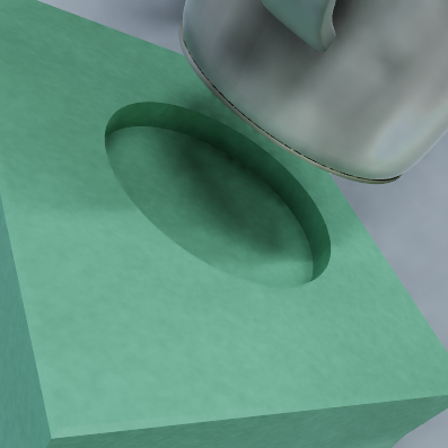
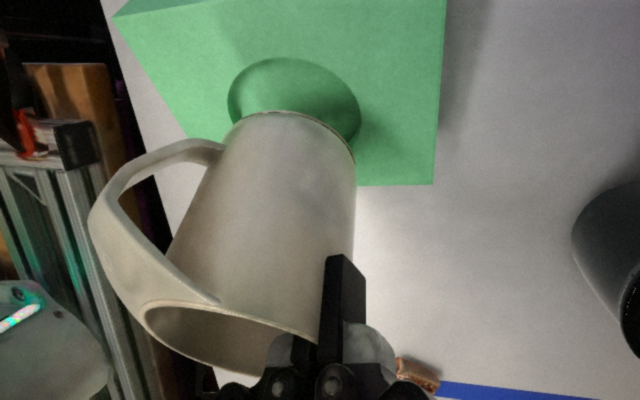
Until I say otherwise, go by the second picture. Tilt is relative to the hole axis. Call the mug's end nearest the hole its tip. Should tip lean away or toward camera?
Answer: toward

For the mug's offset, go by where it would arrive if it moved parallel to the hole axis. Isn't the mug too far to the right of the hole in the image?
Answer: Yes

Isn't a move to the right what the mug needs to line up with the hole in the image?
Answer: No

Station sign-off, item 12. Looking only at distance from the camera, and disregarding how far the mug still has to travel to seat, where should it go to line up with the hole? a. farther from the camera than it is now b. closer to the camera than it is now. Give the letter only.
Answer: b

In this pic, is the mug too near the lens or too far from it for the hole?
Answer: Too far
